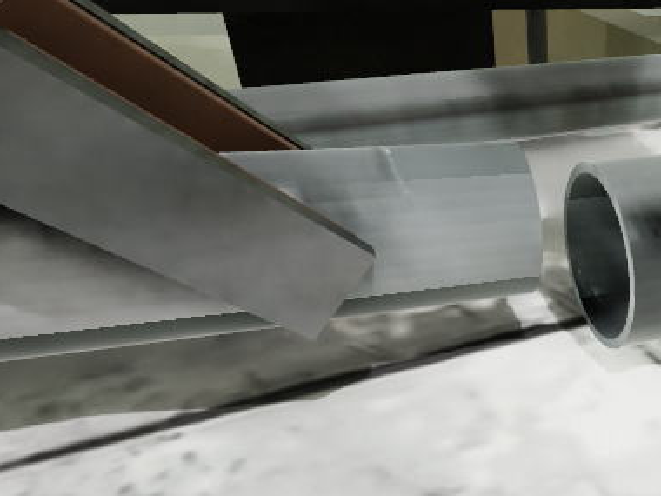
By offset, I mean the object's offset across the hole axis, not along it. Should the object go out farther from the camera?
No
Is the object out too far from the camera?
Yes
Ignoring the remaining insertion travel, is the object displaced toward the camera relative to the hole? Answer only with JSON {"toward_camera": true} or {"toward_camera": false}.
{"toward_camera": false}
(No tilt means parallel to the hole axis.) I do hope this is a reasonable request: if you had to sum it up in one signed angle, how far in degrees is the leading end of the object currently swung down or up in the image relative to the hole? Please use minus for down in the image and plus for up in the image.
-3°
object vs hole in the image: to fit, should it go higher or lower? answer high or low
low
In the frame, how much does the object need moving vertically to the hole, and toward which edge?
8.8 mm, toward the bottom edge
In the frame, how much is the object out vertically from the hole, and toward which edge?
8.8 mm, toward the top edge
